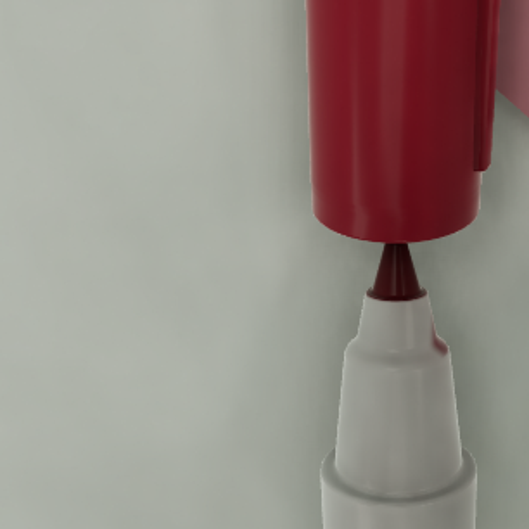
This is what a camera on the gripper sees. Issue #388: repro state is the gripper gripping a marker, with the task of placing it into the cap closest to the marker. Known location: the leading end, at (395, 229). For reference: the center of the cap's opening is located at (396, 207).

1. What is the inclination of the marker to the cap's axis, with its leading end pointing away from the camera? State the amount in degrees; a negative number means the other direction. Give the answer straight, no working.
11

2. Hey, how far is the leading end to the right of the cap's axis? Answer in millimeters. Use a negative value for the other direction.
0.0

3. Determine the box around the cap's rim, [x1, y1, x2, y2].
[322, 180, 468, 240]

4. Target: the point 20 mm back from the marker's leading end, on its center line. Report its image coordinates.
(397, 420)

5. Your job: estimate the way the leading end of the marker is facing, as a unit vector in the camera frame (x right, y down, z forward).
[-0.01, -0.93, -0.38]

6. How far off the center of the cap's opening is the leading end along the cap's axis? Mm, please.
2.2 mm

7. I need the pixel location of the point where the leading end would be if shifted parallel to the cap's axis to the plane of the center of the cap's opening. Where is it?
(395, 208)
